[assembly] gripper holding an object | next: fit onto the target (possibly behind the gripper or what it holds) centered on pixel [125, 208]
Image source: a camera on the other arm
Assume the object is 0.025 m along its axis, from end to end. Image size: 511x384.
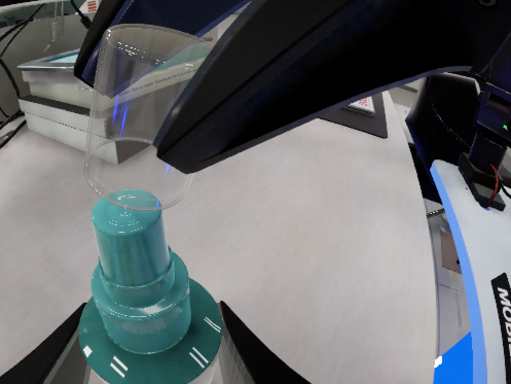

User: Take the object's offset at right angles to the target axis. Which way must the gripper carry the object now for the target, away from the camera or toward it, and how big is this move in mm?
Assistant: Toward the camera, 1.6 mm.

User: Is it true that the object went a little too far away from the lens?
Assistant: Yes

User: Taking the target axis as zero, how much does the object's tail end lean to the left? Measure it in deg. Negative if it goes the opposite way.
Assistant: -14

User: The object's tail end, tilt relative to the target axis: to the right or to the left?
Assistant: right

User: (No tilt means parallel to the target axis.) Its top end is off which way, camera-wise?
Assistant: Toward the camera.

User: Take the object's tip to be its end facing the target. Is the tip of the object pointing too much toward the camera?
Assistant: No

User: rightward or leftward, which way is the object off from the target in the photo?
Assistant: rightward

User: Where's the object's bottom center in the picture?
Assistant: (137,170)

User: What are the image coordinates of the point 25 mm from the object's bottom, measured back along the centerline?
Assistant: (169,41)

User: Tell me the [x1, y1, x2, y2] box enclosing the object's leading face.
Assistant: [83, 138, 189, 211]

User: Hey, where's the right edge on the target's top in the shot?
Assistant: (162,203)

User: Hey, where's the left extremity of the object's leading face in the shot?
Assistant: (83,167)

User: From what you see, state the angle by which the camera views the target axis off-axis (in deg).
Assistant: 52 deg

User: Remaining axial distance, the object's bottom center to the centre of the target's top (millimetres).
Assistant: 7.4 mm
